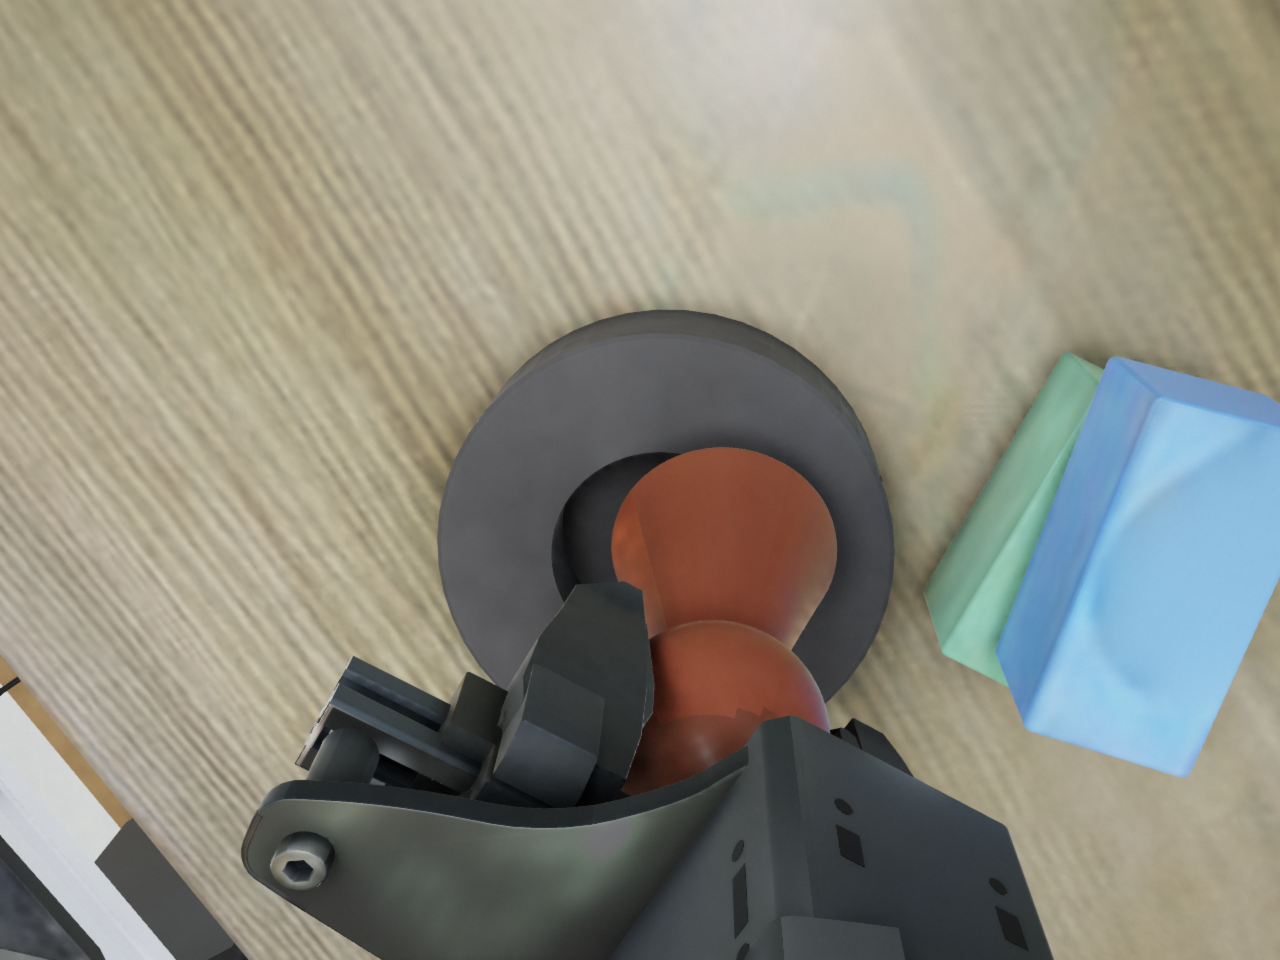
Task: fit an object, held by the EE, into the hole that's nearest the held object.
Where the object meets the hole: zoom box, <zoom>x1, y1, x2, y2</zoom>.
<zoom>320, 170, 1030, 880</zoom>
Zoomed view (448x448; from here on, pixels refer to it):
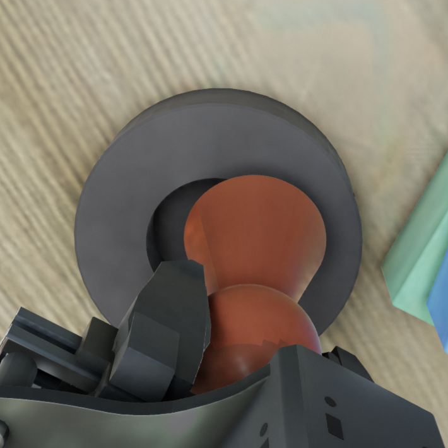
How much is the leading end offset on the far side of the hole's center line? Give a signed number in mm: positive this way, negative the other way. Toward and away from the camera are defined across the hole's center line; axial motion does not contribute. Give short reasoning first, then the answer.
Leading end at [254, 237], hole at [216, 245]
Gap along the axis ≈ 14.1 mm
Pushed straight in, it lands at [255, 220]
Its miss has a component of 29.4 px toward the camera
Scale that way ≈ 3.12 px/mm
Offset = 29.4 / 3.12 = 9.4 mm
=> -9.4
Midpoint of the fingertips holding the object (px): [242, 340]
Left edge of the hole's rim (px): [146, 237]
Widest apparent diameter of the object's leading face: 141 px
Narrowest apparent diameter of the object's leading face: 124 px
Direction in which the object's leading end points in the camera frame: [0.08, -0.42, 0.90]
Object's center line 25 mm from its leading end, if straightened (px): [252, 273]
